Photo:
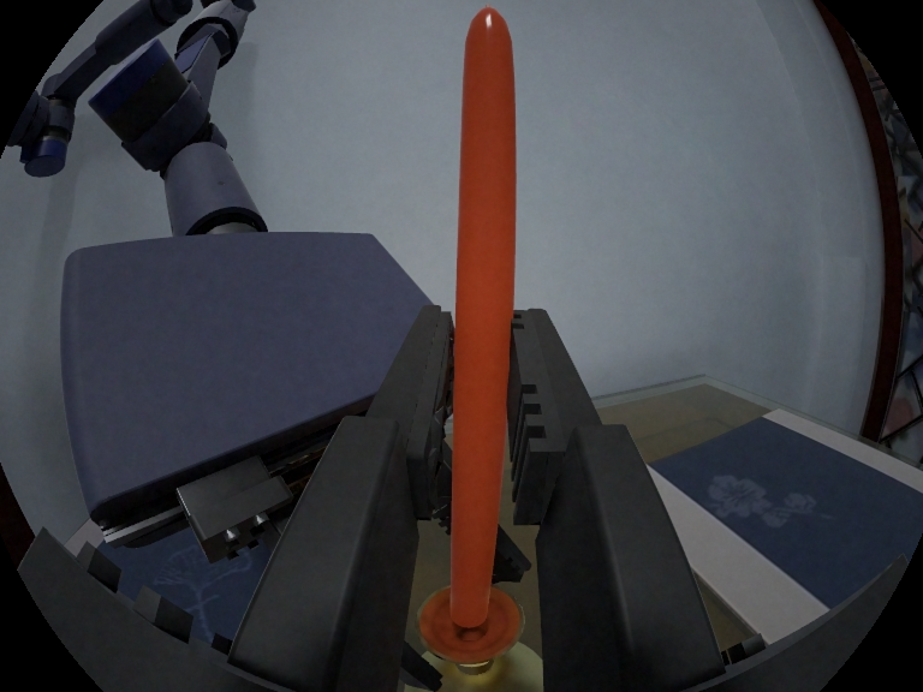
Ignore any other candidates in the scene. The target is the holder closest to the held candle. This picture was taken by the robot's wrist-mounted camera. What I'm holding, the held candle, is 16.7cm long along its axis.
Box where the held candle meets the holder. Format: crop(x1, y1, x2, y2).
crop(340, 482, 550, 692)
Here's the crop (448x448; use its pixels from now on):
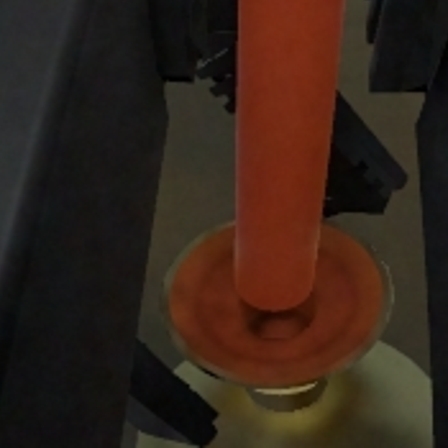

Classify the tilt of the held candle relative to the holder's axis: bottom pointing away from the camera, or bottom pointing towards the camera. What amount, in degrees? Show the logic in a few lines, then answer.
If it were straight, the held candle would be seen about 34° from end-on
It's seen about 33° from end-on
Its tail end leans 34 - 33 = 1° towards the camera, so its bottom points away from the camera
Answer: 1° away

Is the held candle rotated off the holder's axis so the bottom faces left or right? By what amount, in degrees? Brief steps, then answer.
Bottom at (273, 283)
50 mm back along its center line: (289, 41)
If it were straight, that would be at (246, 38)
The difference has a component of 42.0 px right
At about 9.07 px/mm, that's 42.0 / 9.07 = 4.6 mm
Its tail end leans asin(4.6 / 50) = 5° that way, so its bottom points left
Answer: 5° left

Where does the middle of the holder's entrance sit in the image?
(275, 291)

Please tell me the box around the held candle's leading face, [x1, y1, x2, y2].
[234, 255, 312, 314]

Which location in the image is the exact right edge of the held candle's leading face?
(312, 281)

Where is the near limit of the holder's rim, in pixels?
(285, 374)

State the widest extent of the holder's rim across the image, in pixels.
206

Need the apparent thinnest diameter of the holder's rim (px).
154

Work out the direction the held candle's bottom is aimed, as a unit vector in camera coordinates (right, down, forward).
[-0.02, 0.98, 0.21]

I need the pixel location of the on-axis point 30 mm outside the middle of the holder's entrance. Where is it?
(261, 169)

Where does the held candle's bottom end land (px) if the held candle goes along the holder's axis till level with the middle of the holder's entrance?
(274, 288)
